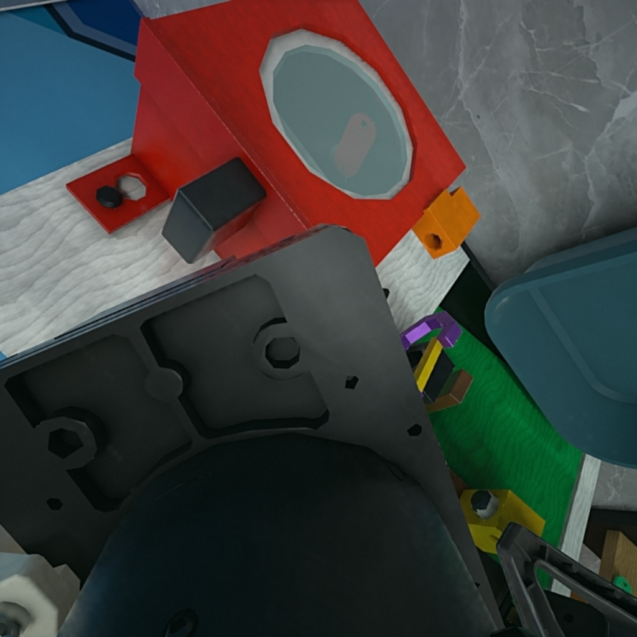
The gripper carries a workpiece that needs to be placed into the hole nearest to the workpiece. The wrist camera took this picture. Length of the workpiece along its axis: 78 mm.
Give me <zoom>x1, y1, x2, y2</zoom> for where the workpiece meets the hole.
<zoom>370, 210, 470, 310</zoom>
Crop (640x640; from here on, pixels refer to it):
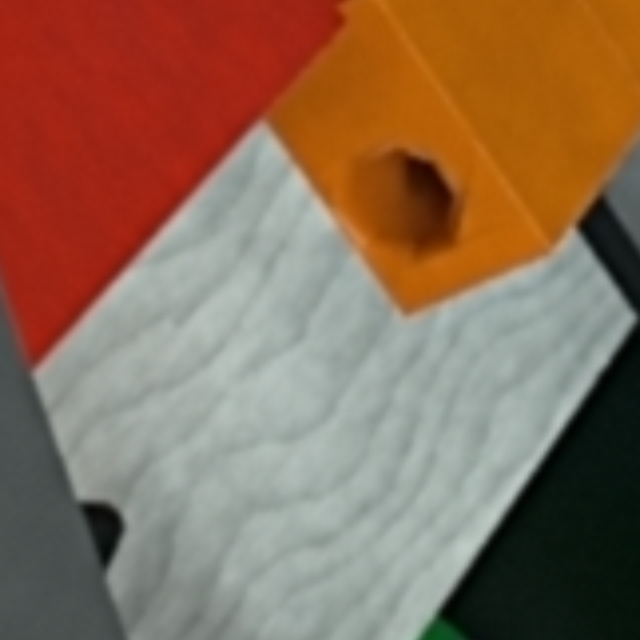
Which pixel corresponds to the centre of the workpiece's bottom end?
(112, 518)
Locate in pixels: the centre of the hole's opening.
(397, 204)
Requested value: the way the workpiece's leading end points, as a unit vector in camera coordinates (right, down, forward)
[0.77, -0.48, 0.42]
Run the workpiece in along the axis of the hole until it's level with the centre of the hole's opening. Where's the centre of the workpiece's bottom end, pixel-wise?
(372, 204)
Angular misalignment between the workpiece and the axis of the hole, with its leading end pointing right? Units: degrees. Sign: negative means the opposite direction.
14
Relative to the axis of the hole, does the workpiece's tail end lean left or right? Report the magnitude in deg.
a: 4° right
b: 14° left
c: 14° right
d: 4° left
b
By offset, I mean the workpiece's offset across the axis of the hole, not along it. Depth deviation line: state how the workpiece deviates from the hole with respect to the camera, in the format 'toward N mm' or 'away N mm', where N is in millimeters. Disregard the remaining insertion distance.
away 1.6 mm
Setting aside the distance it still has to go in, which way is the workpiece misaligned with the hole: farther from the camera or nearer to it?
Farther
